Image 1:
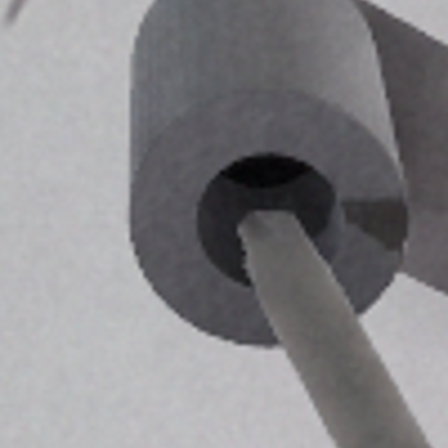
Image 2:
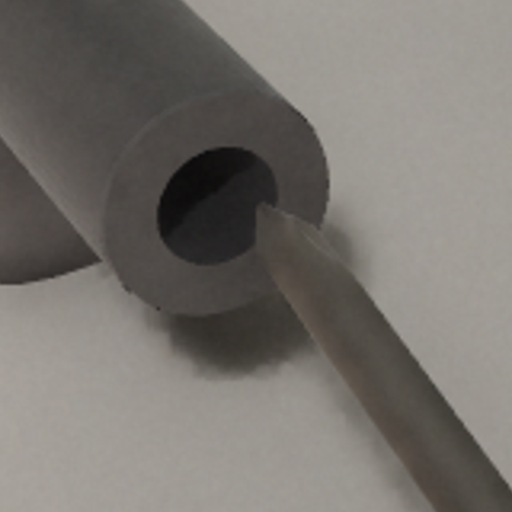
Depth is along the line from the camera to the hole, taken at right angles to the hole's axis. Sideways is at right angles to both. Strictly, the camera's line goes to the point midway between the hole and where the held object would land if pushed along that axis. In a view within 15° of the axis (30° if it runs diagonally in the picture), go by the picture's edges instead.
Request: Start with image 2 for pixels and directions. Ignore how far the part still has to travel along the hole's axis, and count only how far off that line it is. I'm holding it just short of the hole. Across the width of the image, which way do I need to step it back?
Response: To the left.

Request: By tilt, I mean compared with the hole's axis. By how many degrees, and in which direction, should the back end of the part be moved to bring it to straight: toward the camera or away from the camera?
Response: 13°, toward the camera

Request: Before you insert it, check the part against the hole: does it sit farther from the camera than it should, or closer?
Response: Closer

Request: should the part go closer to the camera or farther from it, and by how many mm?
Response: farther from the camera, 1.5 mm

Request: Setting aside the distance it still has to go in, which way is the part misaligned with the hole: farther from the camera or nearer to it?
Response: Nearer
